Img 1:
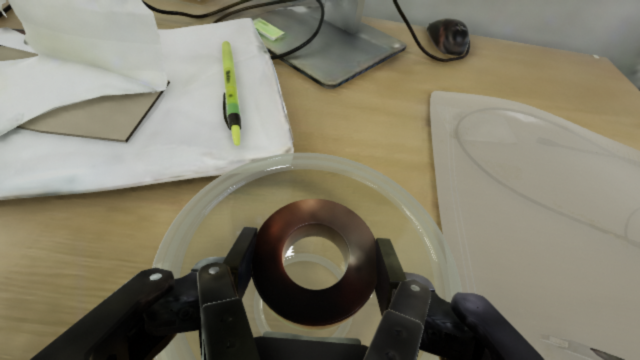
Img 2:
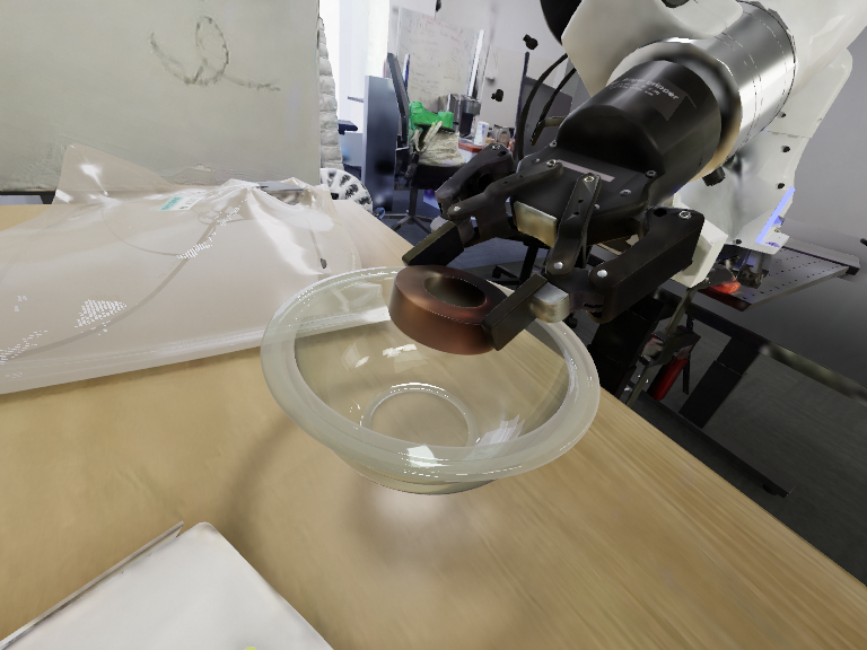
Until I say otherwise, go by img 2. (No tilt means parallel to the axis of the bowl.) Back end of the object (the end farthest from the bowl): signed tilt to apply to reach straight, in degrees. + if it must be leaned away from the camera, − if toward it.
-3°

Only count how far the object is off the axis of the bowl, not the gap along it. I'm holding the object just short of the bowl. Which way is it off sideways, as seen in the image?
Right.

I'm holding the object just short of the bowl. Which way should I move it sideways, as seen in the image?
Left.

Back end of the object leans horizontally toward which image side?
Right

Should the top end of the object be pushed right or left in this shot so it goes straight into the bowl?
Left.

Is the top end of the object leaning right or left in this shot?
Right.

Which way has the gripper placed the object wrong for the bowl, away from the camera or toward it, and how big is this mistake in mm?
Away from the camera, 5.0 mm.

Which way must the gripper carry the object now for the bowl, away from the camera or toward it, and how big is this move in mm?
Toward the camera, 5.0 mm.

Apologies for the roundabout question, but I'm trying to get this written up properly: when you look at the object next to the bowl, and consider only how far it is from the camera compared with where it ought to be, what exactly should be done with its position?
Move it closer to the camera
